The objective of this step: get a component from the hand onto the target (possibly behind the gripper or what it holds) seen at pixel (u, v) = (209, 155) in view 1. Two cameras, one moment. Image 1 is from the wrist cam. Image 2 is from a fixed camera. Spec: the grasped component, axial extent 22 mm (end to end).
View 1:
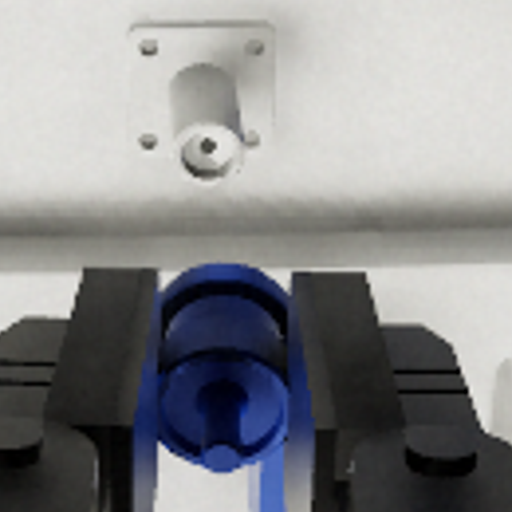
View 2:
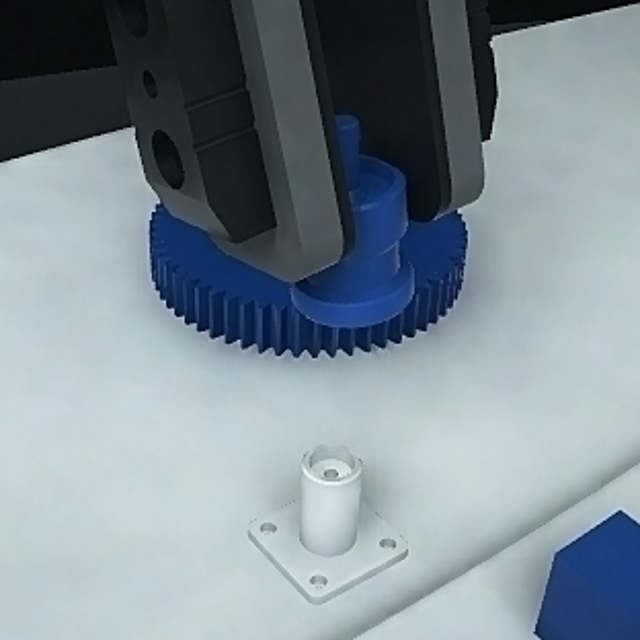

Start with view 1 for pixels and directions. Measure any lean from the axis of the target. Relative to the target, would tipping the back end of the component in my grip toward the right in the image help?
Yes
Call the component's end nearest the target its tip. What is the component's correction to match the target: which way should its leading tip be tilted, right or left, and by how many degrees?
Left, 4 degrees
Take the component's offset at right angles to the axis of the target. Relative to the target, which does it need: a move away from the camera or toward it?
toward
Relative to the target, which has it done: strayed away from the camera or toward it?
away
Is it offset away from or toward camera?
Away
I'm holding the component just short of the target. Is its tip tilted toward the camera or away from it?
Away from the camera.
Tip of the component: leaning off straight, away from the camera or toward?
Away
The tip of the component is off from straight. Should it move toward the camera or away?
toward
